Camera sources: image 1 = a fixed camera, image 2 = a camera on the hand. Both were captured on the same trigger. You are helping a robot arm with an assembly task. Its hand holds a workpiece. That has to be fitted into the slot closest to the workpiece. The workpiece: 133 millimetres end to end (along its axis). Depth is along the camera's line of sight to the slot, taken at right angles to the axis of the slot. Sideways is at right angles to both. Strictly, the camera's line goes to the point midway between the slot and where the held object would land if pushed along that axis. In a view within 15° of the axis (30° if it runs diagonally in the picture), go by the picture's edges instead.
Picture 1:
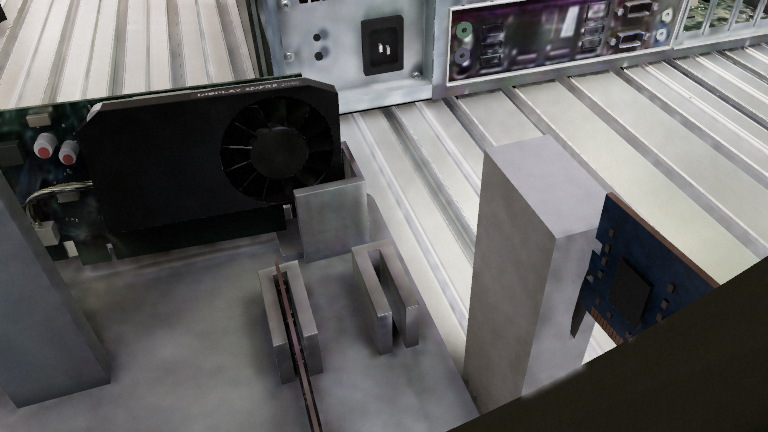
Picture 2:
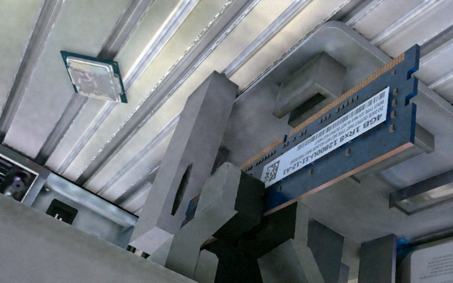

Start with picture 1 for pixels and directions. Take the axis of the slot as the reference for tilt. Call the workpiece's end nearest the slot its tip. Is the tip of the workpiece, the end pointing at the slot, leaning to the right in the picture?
No

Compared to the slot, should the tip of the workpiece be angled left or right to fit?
Right.

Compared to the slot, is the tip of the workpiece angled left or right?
Left.

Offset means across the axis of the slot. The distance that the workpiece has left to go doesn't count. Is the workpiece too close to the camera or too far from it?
Too close
